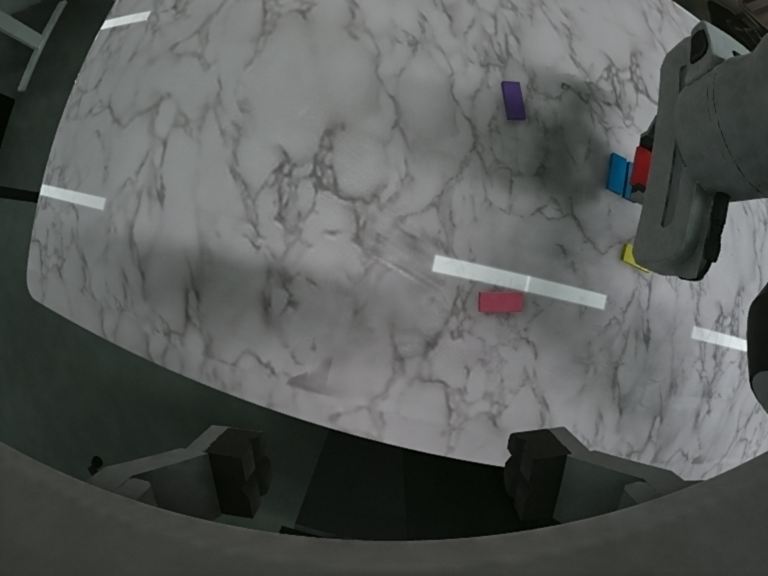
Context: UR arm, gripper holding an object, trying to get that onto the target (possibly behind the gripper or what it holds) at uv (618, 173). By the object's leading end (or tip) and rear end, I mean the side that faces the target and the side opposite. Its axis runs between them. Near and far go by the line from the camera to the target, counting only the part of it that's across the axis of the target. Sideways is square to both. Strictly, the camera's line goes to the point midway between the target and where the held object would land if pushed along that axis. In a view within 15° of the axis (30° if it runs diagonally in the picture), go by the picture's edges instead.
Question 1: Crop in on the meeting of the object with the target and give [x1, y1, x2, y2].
[570, 120, 670, 220]
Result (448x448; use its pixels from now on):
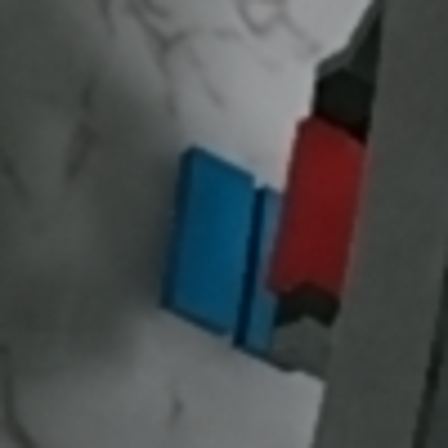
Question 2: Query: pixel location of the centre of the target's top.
x=216, y=237
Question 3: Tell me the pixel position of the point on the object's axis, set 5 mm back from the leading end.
x=324, y=219
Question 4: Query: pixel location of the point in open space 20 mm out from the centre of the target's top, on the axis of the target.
x=263, y=220
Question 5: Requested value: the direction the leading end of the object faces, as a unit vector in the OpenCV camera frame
[0.03, -0.15, 0.99]
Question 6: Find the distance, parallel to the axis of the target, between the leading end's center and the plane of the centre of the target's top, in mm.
37.0 mm
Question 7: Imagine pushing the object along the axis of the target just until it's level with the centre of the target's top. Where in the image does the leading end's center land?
x=222, y=254
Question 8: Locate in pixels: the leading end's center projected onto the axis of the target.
x=305, y=204
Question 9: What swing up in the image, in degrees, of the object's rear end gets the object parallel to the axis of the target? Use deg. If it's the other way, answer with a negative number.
4.1
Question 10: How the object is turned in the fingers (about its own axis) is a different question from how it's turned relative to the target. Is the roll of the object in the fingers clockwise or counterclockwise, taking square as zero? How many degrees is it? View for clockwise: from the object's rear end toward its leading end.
1.7° clockwise
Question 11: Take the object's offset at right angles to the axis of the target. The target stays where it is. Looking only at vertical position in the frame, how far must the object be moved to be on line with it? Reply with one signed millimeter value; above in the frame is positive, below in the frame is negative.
+4.1 mm
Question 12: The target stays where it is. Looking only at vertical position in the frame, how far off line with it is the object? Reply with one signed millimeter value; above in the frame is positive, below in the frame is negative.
-4.1 mm
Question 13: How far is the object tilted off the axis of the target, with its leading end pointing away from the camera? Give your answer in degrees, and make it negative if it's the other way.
2.5
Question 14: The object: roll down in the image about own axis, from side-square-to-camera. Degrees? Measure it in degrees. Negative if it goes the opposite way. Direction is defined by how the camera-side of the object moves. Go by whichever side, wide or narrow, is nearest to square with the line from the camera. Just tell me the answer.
-34.7
